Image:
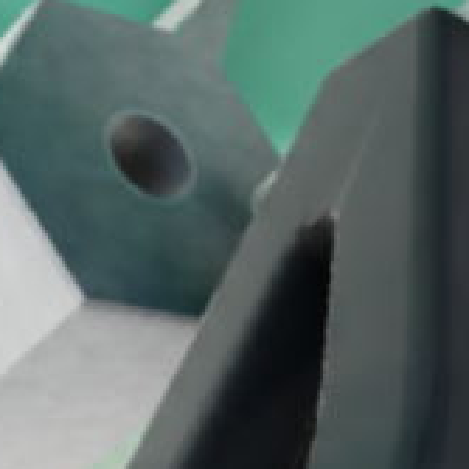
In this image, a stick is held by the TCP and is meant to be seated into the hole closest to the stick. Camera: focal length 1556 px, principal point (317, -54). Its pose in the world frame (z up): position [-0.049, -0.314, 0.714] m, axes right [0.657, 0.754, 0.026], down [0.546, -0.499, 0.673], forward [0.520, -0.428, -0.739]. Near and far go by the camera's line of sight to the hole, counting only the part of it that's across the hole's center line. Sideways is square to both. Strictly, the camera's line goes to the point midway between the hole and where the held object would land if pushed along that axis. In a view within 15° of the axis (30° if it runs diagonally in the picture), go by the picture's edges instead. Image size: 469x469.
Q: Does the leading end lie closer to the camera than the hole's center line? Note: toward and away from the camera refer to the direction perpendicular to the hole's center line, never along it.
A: no
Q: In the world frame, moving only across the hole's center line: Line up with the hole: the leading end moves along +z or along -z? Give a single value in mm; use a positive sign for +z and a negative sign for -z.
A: -2
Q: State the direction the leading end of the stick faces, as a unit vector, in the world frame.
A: [0.28, -0.95, -0.11]
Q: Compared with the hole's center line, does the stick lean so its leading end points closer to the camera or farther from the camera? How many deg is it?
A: farther, 9 deg
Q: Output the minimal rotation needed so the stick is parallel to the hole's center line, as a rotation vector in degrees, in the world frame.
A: [-6, -1, -6]
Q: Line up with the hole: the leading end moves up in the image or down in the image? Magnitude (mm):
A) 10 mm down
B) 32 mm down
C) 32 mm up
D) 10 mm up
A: D
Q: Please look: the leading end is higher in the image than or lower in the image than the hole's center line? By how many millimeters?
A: lower, 10 mm
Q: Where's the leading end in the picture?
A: (274, 213)
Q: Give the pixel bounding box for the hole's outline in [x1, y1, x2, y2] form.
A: [110, 115, 190, 197]
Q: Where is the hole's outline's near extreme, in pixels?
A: (124, 176)
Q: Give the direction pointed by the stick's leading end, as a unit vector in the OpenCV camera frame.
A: [-0.53, 0.55, 0.64]
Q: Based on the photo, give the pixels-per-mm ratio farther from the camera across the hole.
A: 8.4
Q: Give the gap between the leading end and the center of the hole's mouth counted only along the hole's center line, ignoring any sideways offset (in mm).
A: 2 mm
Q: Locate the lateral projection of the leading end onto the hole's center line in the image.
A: (168, 139)
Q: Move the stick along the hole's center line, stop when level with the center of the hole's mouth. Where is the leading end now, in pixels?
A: (255, 228)
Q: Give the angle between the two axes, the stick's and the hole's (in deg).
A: 9 deg
